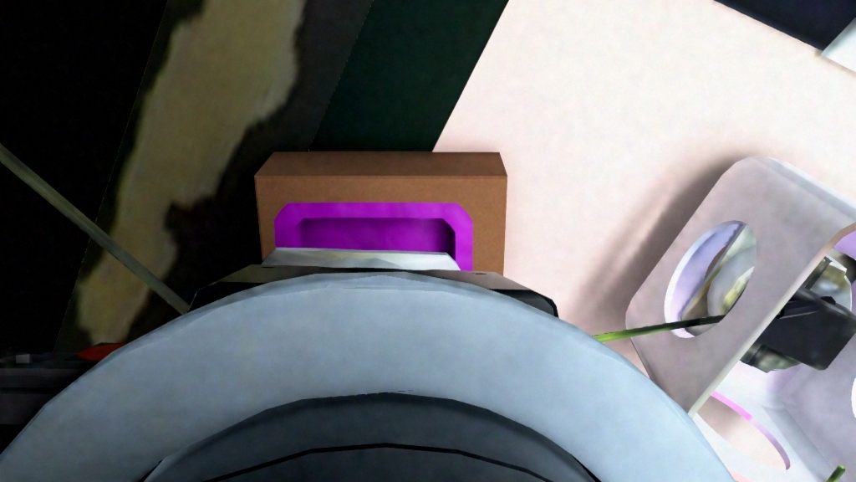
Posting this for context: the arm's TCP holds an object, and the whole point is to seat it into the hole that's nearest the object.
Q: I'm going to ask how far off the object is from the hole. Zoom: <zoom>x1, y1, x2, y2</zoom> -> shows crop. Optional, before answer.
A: <zoom>180, 20, 560, 400</zoom>
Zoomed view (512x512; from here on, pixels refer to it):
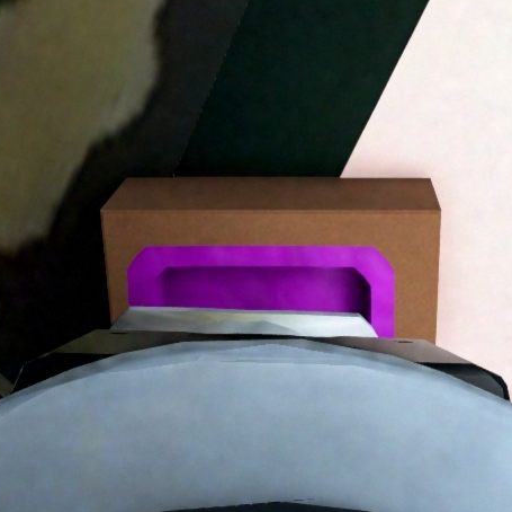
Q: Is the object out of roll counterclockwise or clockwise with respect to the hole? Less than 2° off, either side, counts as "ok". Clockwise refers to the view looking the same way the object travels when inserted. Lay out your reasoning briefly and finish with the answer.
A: Across its leading end, its midline runs from (110, 416) to (371, 422)
Matched to the hole, that would run from (111, 423) to (372, 415)
So it's rolled about 4° clockwise
So: Clockwise
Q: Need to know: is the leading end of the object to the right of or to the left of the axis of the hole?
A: Left
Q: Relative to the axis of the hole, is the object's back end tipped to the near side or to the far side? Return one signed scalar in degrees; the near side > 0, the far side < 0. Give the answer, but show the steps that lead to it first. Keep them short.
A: If it were straight, the object would be seen about 30° from end-on
It's seen about 28° from end-on
Its back end leans 30 - 28 = 2° to the near side, so its leading end points to the far side
So: +2
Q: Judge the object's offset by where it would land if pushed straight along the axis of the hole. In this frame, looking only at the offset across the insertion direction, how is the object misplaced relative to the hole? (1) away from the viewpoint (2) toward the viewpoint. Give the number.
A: 2
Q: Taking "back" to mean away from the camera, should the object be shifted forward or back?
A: back
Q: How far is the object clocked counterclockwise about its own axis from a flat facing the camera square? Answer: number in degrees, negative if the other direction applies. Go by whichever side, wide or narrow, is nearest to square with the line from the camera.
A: +1
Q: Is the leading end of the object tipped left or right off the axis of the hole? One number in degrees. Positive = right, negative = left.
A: -4
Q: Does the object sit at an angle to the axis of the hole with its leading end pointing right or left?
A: Left
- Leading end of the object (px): (242, 419)
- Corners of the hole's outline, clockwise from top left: (148, 266), (372, 266), (369, 449), (162, 448)
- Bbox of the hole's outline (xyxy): [148, 266, 372, 449]
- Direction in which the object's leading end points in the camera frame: [-0.07, -0.36, 0.93]
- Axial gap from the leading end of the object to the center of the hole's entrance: 44.0 mm
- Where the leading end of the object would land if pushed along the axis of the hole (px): (260, 329)
